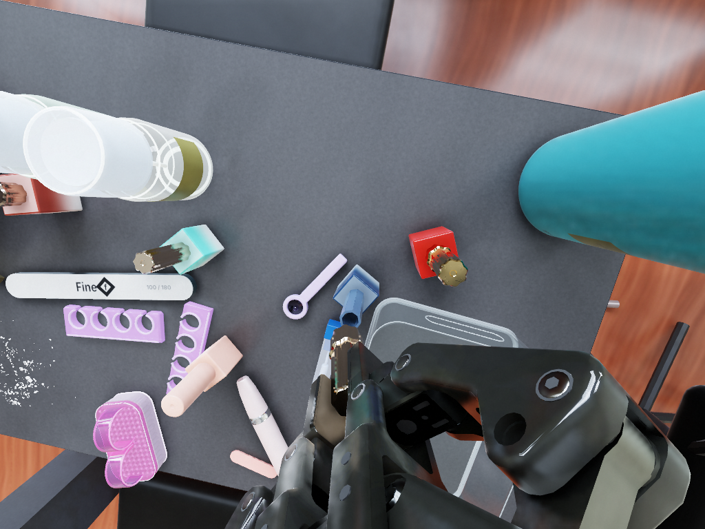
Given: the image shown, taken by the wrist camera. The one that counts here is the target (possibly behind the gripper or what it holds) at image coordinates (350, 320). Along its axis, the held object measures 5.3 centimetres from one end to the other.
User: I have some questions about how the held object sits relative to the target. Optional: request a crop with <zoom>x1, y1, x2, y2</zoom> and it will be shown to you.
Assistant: <zoom>300, 270, 400, 370</zoom>
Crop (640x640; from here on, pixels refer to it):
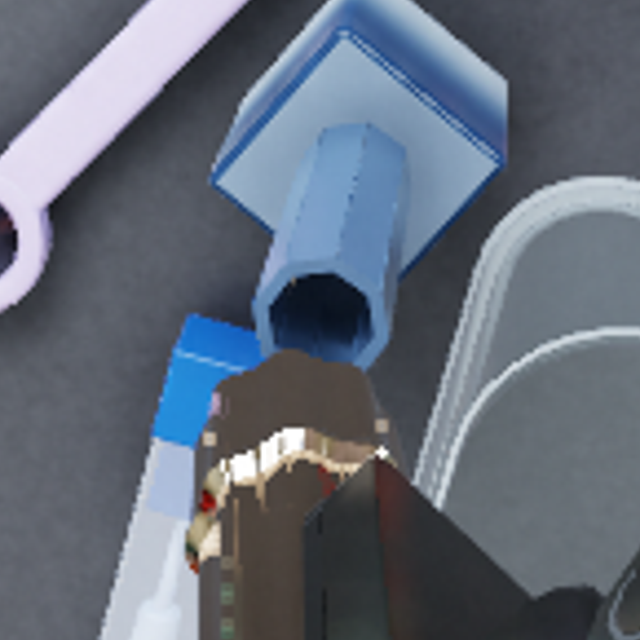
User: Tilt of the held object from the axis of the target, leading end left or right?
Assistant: left
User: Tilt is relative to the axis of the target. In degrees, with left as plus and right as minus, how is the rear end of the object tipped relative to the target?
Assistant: -9°
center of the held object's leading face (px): (296, 441)
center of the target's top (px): (321, 322)
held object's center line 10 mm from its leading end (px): (302, 500)
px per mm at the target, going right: 10.5
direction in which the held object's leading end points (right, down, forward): [-0.06, -0.27, 0.96]
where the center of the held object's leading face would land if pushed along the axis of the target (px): (324, 319)
